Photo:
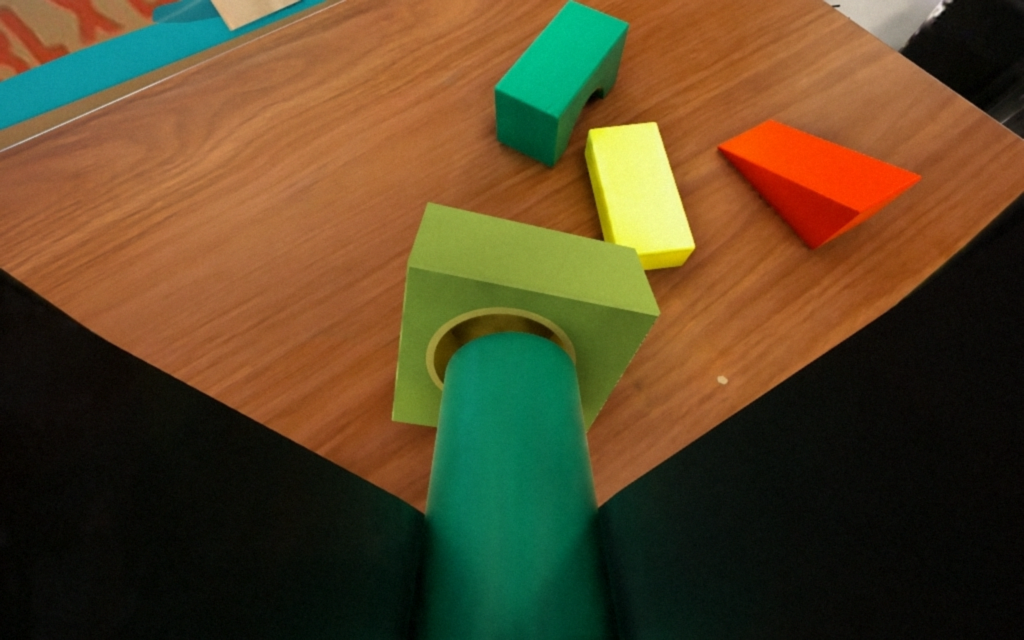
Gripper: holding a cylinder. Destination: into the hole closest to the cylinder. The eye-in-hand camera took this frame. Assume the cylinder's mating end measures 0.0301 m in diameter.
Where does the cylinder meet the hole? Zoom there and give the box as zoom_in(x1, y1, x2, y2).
zoom_in(250, 190, 700, 640)
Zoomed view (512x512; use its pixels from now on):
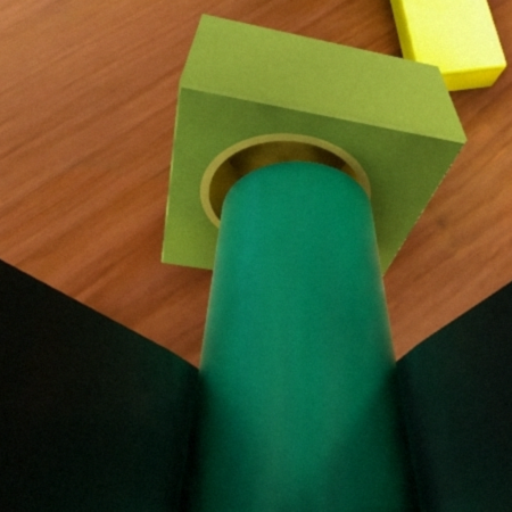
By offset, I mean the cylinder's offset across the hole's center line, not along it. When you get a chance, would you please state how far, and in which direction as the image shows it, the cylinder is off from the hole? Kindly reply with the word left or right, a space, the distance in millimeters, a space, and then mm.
right 2.3 mm
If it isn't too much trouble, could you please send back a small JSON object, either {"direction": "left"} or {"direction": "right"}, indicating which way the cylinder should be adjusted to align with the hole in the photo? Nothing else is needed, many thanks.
{"direction": "left"}
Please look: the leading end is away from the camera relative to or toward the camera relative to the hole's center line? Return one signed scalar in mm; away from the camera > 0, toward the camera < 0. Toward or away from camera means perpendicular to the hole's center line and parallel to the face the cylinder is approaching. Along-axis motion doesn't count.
+2.1
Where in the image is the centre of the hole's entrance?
(285, 199)
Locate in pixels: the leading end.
(296, 212)
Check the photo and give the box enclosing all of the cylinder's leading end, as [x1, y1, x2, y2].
[222, 159, 371, 256]
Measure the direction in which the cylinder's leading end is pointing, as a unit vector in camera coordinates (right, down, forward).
[0.00, -0.67, 0.74]
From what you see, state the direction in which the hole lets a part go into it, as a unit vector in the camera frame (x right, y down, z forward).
[0.01, -0.66, 0.75]
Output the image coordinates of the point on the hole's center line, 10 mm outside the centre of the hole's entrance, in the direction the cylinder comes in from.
(284, 239)
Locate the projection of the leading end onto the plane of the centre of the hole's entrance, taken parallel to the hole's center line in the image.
(296, 206)
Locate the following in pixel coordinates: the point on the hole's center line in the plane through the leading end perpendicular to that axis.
(285, 205)
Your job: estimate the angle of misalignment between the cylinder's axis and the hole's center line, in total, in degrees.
1
